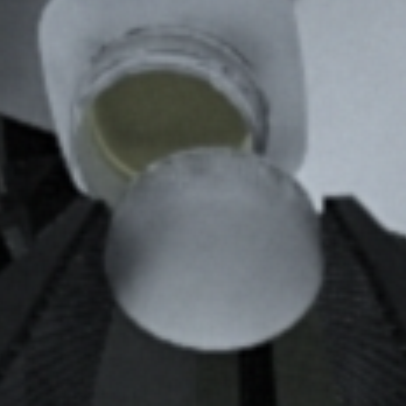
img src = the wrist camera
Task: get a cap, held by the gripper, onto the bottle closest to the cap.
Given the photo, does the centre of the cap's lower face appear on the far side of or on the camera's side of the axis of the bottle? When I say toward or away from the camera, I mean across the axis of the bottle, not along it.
far side

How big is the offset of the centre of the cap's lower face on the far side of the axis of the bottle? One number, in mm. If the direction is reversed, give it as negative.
16

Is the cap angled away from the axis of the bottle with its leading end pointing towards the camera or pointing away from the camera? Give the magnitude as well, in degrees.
away, 1.3°
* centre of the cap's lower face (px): (215, 239)
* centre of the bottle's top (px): (163, 153)
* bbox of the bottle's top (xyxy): [68, 63, 260, 232]
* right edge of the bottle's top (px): (260, 162)
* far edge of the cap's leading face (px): (206, 316)
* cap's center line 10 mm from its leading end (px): (214, 270)
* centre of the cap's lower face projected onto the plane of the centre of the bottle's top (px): (215, 231)
